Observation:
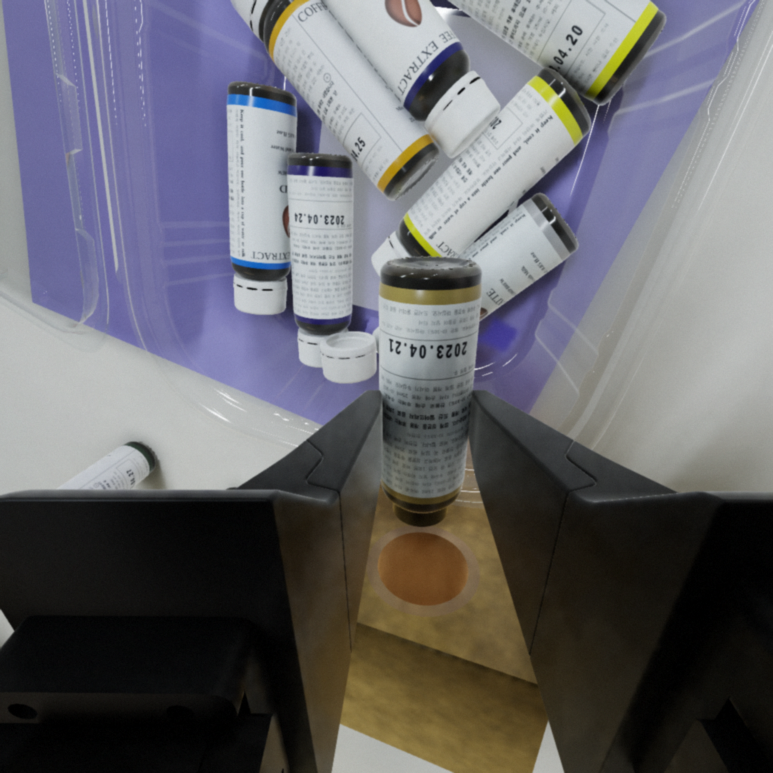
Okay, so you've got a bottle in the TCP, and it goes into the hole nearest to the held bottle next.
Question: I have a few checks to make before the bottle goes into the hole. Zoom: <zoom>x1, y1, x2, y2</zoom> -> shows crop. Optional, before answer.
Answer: <zoom>240, 250, 720, 730</zoom>
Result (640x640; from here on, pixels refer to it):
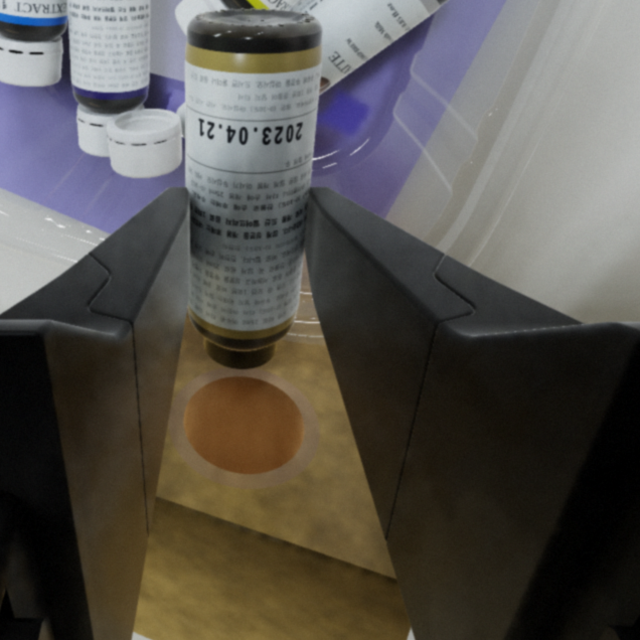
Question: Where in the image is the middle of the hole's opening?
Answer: (243, 420)
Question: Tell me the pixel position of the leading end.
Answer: (240, 343)
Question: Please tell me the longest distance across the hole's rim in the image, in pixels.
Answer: 122
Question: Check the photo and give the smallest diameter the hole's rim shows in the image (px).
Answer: 96
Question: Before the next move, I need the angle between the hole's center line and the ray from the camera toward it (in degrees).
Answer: 42.5
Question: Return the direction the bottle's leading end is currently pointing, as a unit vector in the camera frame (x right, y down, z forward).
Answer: [0.00, 0.91, 0.42]
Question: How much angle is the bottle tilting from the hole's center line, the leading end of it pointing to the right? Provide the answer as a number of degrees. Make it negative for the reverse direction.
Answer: 0.6
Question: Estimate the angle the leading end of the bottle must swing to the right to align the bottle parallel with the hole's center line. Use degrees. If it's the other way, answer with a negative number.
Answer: -0.6
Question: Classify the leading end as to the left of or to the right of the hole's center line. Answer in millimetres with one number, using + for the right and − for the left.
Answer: -1.8
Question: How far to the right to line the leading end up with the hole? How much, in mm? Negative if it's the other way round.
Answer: 1.8
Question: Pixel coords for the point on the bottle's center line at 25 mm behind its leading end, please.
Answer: (244, 245)
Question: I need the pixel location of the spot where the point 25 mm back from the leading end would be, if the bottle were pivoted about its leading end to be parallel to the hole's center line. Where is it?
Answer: (245, 245)
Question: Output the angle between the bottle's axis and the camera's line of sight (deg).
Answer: 49.5
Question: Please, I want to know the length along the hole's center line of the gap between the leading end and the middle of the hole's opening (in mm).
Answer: 16.2
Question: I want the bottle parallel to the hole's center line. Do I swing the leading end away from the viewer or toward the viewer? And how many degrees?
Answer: 0.2° away
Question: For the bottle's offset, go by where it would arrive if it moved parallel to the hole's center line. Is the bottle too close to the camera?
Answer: No.
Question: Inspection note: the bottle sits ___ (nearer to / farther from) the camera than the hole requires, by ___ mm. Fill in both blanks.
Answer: Farther from, 6.2 mm
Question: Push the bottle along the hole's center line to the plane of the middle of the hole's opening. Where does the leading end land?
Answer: (236, 398)
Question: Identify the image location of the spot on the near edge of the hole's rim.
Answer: (240, 473)
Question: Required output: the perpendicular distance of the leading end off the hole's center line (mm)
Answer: 6.5
